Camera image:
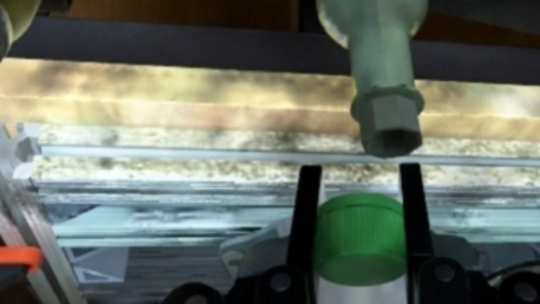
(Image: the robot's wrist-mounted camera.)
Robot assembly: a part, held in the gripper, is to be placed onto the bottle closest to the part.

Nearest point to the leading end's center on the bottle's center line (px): (403, 218)
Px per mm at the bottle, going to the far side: 1.5
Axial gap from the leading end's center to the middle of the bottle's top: 0.025 m
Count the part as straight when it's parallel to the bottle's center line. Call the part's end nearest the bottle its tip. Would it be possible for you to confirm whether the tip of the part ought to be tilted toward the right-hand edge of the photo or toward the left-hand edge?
It ought to be tilted toward the left-hand edge.
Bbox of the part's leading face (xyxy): [316, 192, 406, 233]
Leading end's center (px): (361, 214)
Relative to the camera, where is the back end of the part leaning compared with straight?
Toward the camera
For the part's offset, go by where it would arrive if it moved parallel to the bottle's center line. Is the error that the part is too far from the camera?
No
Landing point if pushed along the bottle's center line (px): (354, 137)
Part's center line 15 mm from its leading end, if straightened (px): (365, 268)
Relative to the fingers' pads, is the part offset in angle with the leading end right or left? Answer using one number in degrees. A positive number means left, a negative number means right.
1
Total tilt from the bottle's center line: 4 deg
